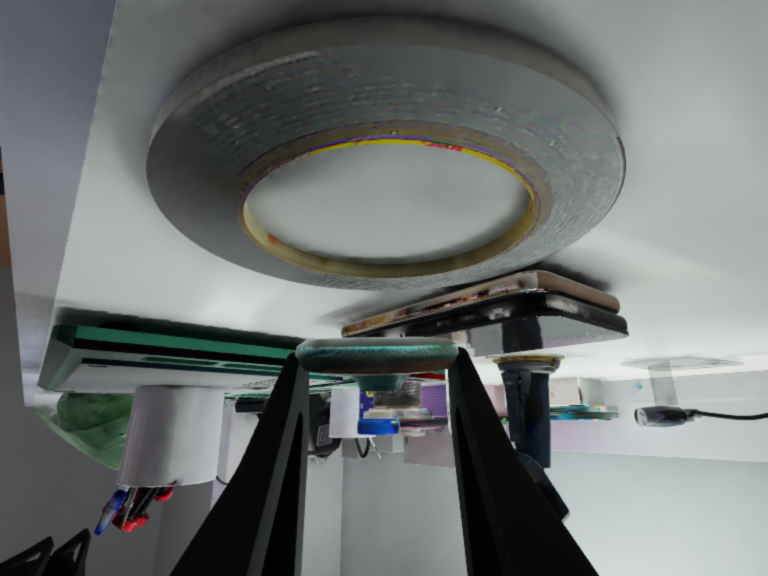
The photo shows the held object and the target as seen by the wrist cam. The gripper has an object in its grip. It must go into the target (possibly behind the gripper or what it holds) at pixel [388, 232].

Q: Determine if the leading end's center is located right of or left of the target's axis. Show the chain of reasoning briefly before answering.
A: Leading end at (377, 337), target at (388, 232)
Gap along the axis ≈ 29.6 mm
Pushed straight in, it lands at (377, 238)
Its miss has a component of 11.4 px left
Scale that way ≈ 3.43 px/mm
Offset = 11.4 / 3.43 = 3.3 mm
Final answer: Left

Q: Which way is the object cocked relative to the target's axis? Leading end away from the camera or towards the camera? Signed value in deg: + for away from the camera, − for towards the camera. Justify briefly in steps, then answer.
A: If it were straight, the object would be seen about 79° from end-on
It's seen about 90° from end-on
Its back end leans 90 - 79 = 11° away from the camera, so its leading end points towards the camera
Final answer: -11

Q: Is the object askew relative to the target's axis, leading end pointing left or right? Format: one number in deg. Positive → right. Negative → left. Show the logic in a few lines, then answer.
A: Leading end at (377, 337)
10 mm back along its center line: (377, 374)
If it were straight, that would be at (377, 374)
The difference has a component of 0.3 px right
At about 3.72 px/mm, that's 0.3 / 3.72 = 0.1 mm
Its back end leans asin(0.1 / 10) = 1° that way, so its leading end points left
Final answer: -1

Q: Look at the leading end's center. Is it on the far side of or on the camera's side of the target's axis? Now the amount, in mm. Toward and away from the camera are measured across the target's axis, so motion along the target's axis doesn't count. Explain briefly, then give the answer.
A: Leading end at (377, 337), target at (388, 232)
Gap along the axis ≈ 29.6 mm
Pushed straight in, it lands at (377, 238)
Its miss has a component of 6.2 px away from the camera
Scale that way ≈ 1.48 px/mm
Offset = 6.2 / 1.48 = 4.2 mm
Final answer: 4.2 mm to the far side

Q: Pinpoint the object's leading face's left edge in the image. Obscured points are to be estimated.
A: (301, 338)

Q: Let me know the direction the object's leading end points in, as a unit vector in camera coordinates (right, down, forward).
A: [-0.01, -0.99, 0.12]

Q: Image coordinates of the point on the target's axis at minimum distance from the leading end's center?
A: (389, 334)
